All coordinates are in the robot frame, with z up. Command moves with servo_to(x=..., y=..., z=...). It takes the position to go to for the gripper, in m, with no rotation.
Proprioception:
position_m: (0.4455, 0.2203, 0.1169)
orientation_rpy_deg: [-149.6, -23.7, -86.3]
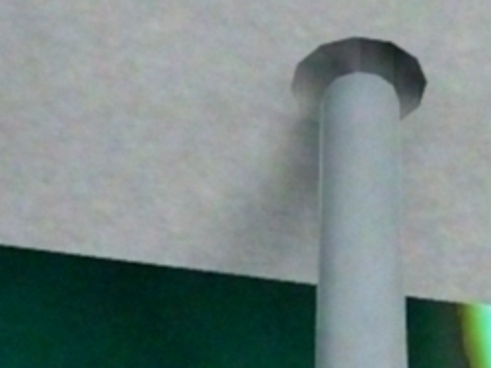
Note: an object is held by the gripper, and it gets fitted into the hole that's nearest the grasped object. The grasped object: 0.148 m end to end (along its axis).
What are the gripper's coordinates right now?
(0.4455, 0.2203, 0.1169)
